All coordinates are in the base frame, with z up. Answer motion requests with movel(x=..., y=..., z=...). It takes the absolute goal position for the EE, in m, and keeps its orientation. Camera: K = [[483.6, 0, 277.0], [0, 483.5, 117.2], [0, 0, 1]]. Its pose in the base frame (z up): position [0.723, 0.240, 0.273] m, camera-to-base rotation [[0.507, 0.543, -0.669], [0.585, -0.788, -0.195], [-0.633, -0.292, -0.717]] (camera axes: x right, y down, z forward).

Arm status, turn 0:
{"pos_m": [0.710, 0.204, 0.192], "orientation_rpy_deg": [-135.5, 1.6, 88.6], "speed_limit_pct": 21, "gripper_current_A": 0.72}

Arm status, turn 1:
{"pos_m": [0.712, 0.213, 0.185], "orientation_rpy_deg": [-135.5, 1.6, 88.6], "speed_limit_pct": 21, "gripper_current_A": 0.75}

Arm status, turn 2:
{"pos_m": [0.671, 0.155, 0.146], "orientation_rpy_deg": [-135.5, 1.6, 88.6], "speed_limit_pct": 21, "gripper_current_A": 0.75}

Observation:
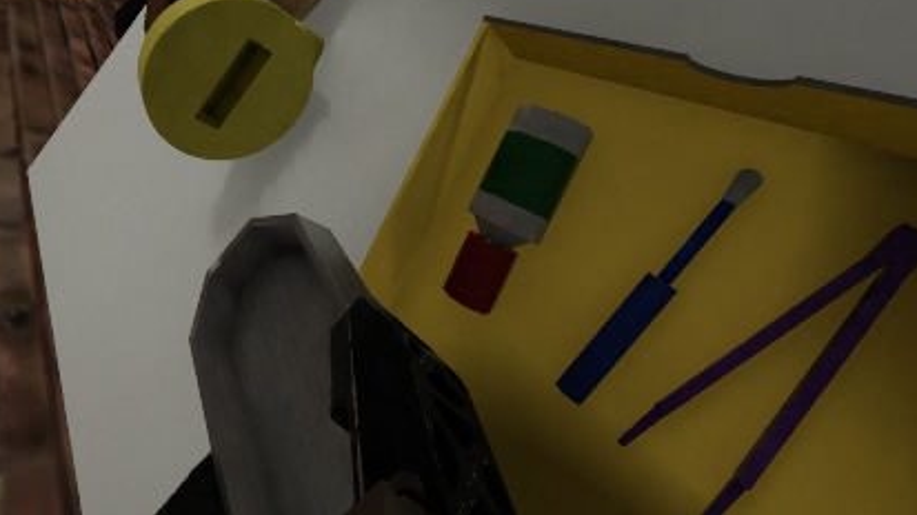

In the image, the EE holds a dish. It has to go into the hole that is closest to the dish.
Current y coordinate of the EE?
0.155
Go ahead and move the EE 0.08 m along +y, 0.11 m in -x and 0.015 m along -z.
movel(x=0.561, y=0.235, z=0.131)
